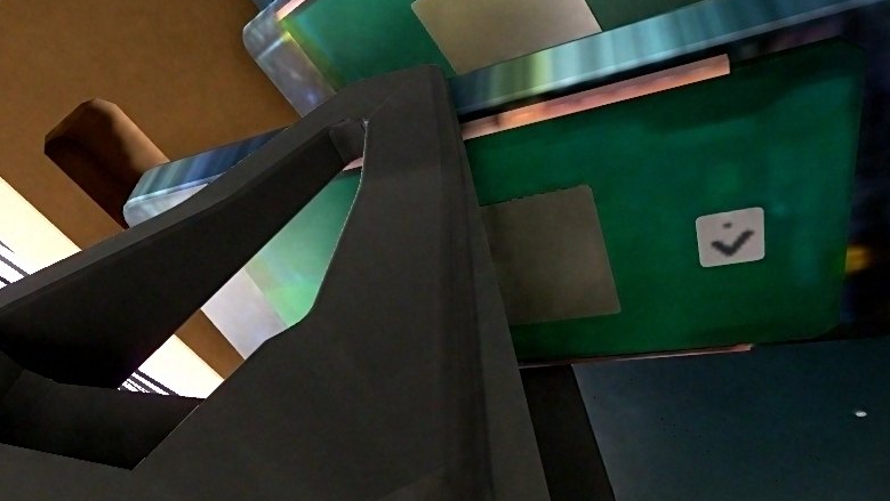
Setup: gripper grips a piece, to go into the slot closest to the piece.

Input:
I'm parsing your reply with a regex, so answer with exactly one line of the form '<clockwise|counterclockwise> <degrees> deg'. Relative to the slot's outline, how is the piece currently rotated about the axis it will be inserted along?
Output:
counterclockwise 5 deg

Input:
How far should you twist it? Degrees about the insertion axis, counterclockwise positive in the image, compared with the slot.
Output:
-5

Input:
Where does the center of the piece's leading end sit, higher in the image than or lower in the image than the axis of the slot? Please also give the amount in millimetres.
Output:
lower, 14.5 mm

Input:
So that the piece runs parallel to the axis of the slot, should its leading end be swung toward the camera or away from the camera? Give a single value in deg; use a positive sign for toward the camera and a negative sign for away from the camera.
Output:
-27

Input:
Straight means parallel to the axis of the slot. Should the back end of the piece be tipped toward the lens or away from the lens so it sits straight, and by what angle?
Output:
Toward the lens, 27°
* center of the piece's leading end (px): (207, 288)
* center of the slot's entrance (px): (177, 224)
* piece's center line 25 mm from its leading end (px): (315, 269)
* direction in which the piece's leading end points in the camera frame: [-0.87, 0.14, 0.47]
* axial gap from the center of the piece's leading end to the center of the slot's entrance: 9.4 mm
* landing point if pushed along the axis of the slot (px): (188, 292)
